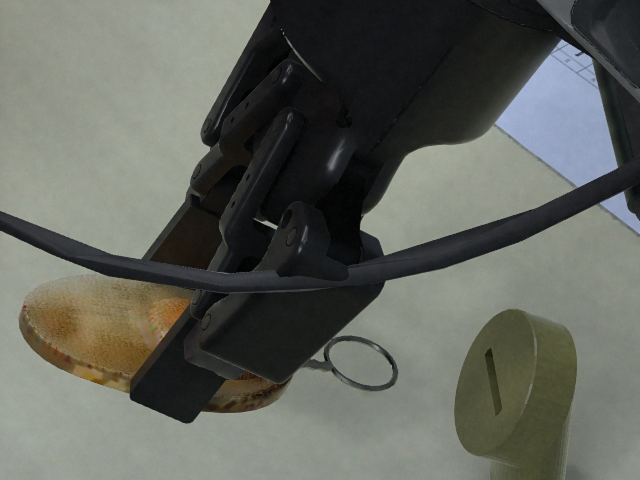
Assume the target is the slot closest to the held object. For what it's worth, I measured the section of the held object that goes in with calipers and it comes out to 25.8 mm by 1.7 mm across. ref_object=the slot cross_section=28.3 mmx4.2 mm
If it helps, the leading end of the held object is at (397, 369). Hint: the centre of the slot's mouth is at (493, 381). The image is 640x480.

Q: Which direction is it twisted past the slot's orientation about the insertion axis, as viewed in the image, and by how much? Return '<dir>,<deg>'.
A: counterclockwise,6.5

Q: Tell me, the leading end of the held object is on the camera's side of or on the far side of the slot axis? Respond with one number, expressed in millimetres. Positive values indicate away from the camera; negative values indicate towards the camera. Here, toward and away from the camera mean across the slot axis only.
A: 3.8

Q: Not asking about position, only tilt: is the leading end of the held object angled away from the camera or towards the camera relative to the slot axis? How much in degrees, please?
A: Towards, 5.0°

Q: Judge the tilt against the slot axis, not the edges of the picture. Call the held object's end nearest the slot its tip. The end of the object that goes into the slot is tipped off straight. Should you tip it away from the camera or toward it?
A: away

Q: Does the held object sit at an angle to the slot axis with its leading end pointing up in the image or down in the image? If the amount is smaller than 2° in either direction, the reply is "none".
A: Up

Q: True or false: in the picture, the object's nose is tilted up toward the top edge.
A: True

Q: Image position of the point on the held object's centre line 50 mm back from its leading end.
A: (253, 344)

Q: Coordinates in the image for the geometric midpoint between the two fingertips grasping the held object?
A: (157, 353)

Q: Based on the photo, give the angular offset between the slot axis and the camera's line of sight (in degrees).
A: 62.1°

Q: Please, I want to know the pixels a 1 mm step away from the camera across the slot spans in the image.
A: 1.4

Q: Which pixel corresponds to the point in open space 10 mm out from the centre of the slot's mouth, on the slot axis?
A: (467, 373)

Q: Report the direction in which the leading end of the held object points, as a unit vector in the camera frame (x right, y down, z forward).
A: [0.94, 0.18, 0.30]

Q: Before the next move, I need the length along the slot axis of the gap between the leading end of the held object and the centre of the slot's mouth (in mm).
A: 32.9 mm

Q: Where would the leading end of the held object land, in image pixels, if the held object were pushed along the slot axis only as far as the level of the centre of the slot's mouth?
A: (483, 395)

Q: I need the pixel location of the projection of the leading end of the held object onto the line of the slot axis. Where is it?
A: (407, 354)
